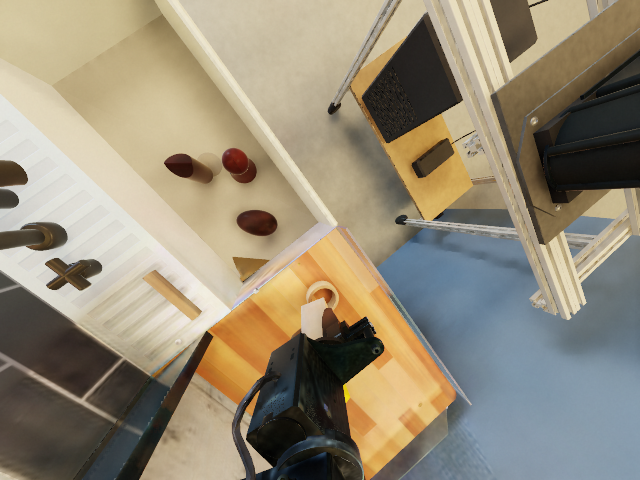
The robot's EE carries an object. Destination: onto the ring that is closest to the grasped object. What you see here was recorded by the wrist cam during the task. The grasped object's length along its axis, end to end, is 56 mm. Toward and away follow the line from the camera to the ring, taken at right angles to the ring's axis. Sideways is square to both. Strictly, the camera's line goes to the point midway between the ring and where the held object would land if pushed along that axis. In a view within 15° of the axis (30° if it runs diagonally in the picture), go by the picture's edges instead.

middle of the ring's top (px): (323, 300)
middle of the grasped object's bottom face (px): (316, 311)
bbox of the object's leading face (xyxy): [300, 297, 332, 325]
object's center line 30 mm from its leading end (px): (319, 330)
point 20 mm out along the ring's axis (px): (327, 308)
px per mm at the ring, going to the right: 0.8
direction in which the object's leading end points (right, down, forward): [-0.11, -0.29, 0.95]
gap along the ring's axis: 14.4 mm
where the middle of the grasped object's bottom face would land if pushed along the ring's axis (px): (314, 305)
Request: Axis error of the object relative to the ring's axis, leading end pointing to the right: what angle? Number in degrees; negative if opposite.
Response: 8.5
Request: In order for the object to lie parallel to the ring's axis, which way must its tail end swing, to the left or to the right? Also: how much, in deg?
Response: right, 8.5°
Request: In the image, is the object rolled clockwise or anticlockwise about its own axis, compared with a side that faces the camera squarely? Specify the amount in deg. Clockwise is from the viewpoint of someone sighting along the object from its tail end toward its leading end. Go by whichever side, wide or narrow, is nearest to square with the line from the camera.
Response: anticlockwise, 13.8°
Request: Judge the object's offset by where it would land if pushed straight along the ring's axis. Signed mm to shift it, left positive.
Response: -13.1 mm
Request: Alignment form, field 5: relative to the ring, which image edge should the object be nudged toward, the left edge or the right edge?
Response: Right edge
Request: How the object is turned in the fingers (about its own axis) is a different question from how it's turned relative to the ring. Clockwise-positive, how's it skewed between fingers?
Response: +14.9°
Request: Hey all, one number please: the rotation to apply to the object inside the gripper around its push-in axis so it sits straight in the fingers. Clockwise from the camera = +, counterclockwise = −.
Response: -14.9°
